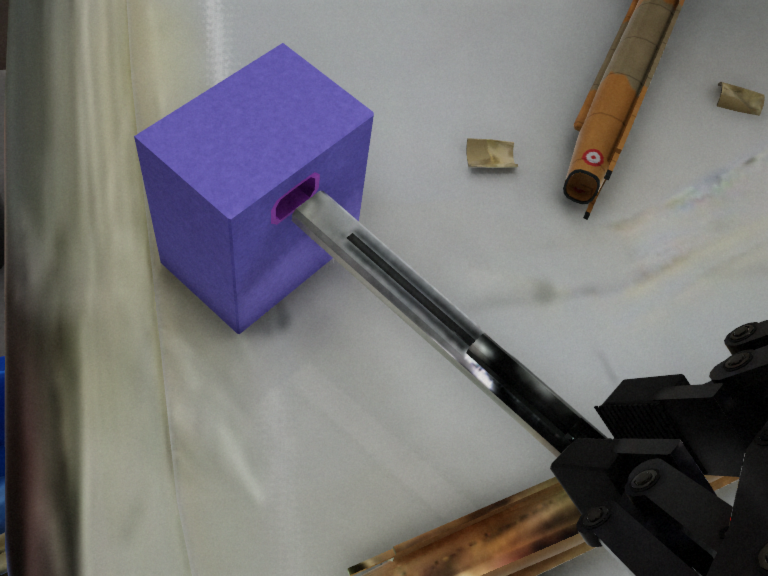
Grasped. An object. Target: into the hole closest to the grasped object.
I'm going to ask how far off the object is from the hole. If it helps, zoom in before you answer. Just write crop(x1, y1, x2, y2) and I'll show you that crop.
crop(220, 100, 420, 300)
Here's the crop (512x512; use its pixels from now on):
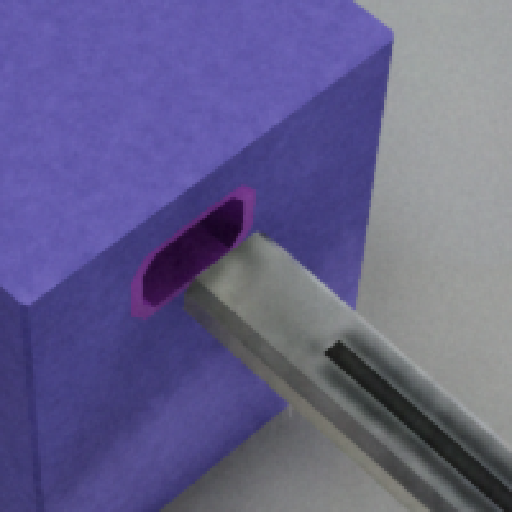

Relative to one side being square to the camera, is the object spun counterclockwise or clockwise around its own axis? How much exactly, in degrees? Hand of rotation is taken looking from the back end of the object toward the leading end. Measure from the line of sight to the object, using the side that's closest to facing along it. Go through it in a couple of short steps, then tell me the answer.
Across its leading end, its midline runs from (183,301) to (263,241)
Square to the camera, that would run from (187,312) to (260,228)
So it's rolled about 29° clockwise
Answer: 29° clockwise

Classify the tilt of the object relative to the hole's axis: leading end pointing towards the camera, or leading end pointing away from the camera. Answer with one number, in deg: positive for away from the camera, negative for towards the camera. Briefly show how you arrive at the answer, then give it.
If it were straight, the object would be seen about 66° from end-on
It's seen about 68° from end-on
Its back end leans 68 - 66 = 2° away from the camera, so its leading end points towards the camera
Answer: -2

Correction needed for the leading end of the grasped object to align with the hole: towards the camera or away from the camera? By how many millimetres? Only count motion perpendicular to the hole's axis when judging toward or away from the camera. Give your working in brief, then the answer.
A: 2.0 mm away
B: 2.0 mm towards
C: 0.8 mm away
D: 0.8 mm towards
Leading end at (224,270), hole at (193,251)
Gap along the axis ≈ 4.4 mm
Pushed straight in, it lands at (189,241)
Its miss has a component of 9.6 px towards the camera
Scale that way ≈ 4.75 px/mm
Offset = 9.6 / 4.75 = 2.0 mm
Answer: A

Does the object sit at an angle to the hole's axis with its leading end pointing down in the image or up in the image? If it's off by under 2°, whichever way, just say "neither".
neither

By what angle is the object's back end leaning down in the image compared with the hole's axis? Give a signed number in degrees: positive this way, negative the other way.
1
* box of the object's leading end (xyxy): [183, 231, 263, 309]
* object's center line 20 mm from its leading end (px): (384,411)
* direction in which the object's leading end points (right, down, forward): [-0.73, -0.64, 0.25]
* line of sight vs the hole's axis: 65°
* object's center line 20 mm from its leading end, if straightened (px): (385,405)
